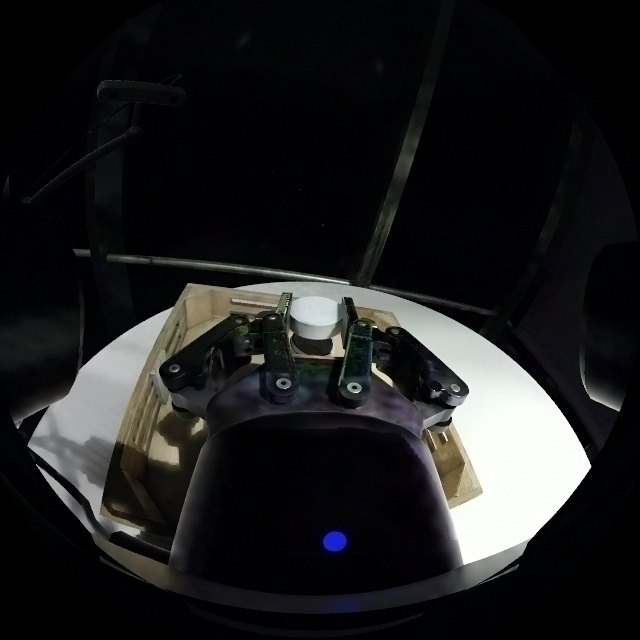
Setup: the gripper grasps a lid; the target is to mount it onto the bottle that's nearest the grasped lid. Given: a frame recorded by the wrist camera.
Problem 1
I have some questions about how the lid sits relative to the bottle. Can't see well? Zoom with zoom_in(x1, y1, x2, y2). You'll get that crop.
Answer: zoom_in(270, 270, 370, 370)
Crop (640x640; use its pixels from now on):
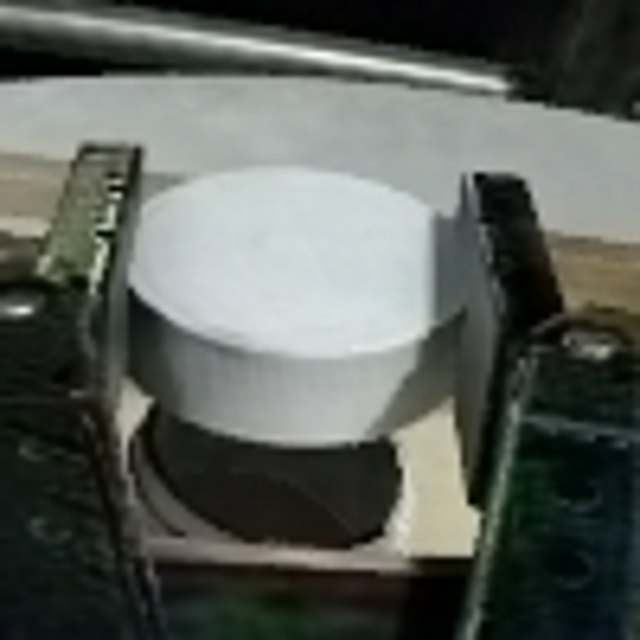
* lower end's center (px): (290, 339)
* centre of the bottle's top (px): (280, 450)
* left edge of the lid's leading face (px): (119, 312)
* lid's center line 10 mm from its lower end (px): (296, 263)
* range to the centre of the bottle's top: 19.3 cm
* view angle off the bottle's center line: 50.5 degrees
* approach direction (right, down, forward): [-0.25, 0.78, 0.57]
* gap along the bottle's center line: 19.7 mm
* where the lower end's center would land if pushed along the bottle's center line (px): (250, 466)
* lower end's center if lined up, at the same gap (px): (321, 325)
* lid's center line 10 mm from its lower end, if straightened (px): (312, 268)
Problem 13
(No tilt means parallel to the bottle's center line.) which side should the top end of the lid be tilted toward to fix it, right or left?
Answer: right
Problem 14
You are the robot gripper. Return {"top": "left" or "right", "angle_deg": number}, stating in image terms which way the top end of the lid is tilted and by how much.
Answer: {"top": "left", "angle_deg": 10.4}
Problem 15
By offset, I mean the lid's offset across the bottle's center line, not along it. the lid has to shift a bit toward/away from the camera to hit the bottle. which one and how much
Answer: away, 4.6 mm
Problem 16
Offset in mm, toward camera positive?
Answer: 4.6 mm
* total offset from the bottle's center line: 5.4 mm
